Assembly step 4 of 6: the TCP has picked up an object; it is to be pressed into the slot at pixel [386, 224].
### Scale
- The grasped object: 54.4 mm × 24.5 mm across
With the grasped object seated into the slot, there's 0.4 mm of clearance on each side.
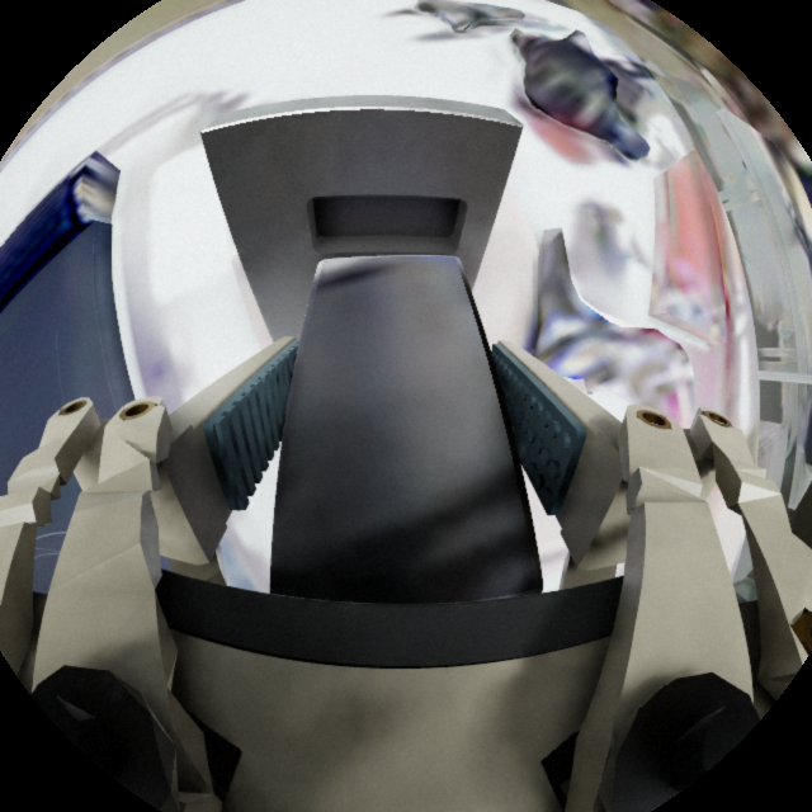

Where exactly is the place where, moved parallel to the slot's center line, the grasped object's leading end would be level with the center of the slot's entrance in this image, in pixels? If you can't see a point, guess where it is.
[389, 271]
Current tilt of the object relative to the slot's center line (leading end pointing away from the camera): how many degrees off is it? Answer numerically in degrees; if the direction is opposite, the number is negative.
8.4
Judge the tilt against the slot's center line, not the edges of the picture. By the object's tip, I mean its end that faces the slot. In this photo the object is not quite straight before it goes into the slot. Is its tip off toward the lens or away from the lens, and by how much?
Away from the lens, 8.4°
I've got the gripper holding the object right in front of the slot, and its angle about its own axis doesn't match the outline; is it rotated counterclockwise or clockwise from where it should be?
It's rotated 2.5° counterclockwise from where it should be.
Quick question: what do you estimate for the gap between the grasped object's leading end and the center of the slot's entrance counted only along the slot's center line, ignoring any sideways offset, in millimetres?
4.3
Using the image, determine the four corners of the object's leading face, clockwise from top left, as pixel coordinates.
[319, 257], [458, 254], [451, 300], [327, 304]
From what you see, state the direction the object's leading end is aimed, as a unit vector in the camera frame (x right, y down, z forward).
[-0.06, -0.83, 0.55]
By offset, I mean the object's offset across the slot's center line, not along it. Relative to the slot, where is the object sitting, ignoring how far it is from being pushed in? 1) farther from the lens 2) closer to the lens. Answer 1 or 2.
1
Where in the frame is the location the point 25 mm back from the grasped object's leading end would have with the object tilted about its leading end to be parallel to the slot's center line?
[391, 326]
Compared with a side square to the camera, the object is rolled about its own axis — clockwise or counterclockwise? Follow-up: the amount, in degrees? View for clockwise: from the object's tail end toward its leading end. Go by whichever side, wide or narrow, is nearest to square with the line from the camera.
1.5° clockwise
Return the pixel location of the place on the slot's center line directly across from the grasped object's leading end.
[387, 231]
